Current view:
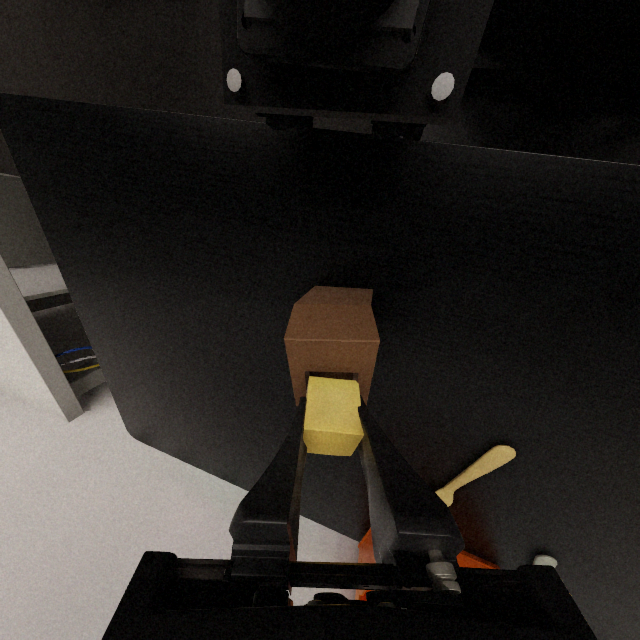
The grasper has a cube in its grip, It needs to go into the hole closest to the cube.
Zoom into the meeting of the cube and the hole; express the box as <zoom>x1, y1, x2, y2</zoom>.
<zoom>270, 350, 380, 460</zoom>
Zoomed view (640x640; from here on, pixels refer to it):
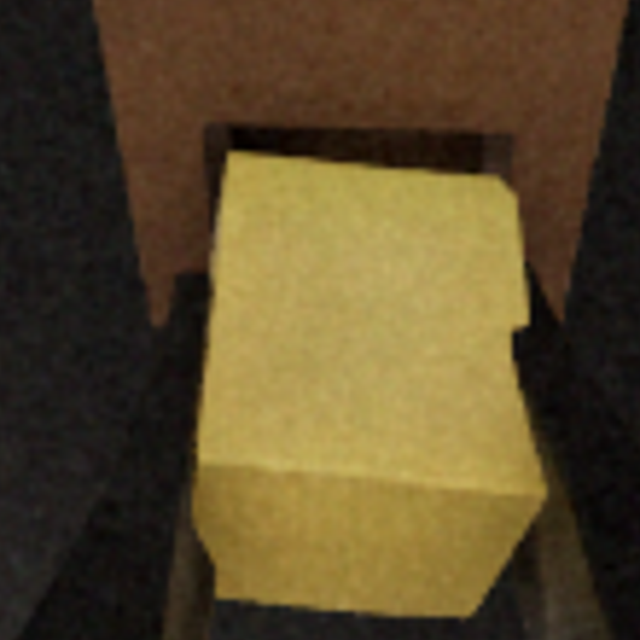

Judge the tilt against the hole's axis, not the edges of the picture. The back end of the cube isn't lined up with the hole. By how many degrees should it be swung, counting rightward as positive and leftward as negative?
-2°

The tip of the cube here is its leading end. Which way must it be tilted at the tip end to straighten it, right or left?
right

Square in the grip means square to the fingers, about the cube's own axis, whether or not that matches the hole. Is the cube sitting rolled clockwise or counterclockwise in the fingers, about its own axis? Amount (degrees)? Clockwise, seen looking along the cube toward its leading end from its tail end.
Clockwise, 7 degrees

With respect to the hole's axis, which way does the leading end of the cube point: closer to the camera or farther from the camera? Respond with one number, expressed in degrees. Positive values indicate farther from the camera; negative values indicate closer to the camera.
-1

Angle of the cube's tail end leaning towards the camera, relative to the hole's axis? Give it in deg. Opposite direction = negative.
-1

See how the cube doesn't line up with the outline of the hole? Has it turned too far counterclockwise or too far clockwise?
clockwise

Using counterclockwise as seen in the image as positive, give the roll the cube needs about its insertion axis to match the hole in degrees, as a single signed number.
8

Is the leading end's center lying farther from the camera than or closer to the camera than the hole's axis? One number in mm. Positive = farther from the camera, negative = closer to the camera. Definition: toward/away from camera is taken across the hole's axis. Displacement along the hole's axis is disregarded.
-1.7

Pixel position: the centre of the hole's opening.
[354, 220]

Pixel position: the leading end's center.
[350, 243]

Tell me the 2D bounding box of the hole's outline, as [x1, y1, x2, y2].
[198, 122, 516, 305]

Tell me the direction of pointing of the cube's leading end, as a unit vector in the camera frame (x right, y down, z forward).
[0.03, -0.62, 0.79]

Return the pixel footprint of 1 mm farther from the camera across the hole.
4.5

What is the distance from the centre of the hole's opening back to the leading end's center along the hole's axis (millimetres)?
4.5 mm

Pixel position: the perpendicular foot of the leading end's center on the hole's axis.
[354, 251]

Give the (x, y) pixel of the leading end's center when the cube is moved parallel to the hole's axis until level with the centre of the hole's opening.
[350, 212]

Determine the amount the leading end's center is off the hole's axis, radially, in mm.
1.7 mm
